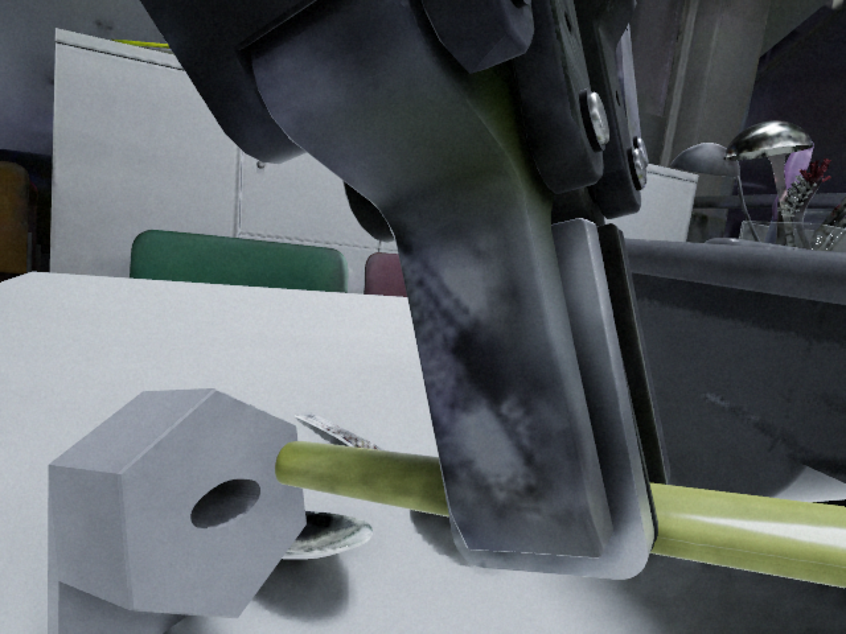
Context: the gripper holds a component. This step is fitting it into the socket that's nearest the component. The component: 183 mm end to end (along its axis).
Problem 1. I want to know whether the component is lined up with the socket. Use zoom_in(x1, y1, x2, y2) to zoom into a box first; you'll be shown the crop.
zoom_in(120, 290, 460, 630)
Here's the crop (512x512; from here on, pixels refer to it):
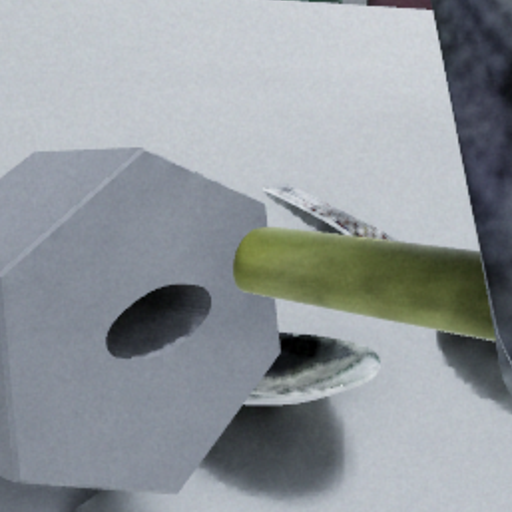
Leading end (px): (256, 257)
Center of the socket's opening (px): (161, 320)
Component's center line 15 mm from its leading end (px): (363, 273)
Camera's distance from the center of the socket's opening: 11.5 cm
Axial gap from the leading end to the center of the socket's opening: 20.1 mm
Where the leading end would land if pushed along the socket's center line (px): (149, 249)

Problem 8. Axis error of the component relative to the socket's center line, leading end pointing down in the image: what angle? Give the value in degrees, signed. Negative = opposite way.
-3

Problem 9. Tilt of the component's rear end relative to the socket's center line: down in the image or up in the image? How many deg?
3 degrees down

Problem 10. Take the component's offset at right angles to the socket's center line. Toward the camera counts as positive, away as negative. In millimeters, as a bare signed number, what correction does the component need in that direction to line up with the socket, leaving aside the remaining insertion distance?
-4.2

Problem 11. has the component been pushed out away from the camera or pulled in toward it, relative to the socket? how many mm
pulled in toward the camera, 4.2 mm

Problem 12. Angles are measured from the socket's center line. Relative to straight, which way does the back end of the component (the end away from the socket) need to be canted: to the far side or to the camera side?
Camera side

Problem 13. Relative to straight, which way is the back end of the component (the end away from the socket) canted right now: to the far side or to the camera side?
Far side
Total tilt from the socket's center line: 7 degrees
